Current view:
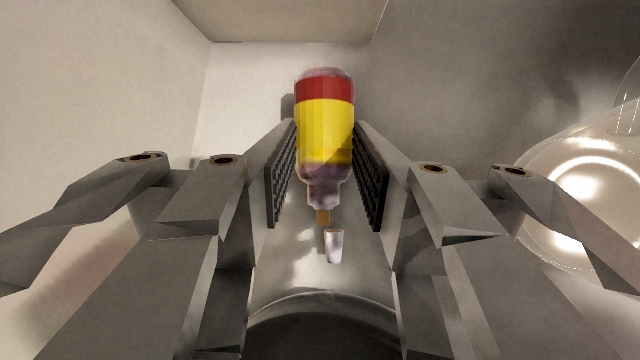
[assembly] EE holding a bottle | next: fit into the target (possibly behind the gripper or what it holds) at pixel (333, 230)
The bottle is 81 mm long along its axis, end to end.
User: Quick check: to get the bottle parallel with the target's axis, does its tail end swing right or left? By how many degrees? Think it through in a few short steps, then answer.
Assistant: Leading end at (323, 224)
50 mm back along its center line: (323, 133)
If it were straight, that would be at (323, 134)
The difference has a component of 0.4 px right
At about 1.82 px/mm, that's 0.4 / 1.82 = 0.2 mm
Its tail end leans asin(0.2 / 50) = 0° that way
Final answer: 0 degrees
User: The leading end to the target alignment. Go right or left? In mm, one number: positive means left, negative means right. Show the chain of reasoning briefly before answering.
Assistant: Leading end at (323, 224), target at (333, 230)
Gap along the axis ≈ 2.7 mm
Pushed straight in, it lands at (323, 229)
Its miss has a component of 10.6 px left
Scale that way ≈ 1.84 px/mm
Offset = 10.6 / 1.84 = 5.8 mm
Final answer: -5.8
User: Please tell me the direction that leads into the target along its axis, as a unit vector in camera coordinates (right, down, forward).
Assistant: [0.00, 1.00, -0.01]
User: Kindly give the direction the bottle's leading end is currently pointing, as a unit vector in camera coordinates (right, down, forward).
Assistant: [-0.01, 1.00, 0.01]
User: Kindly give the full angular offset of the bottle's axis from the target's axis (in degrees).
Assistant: 1 degree
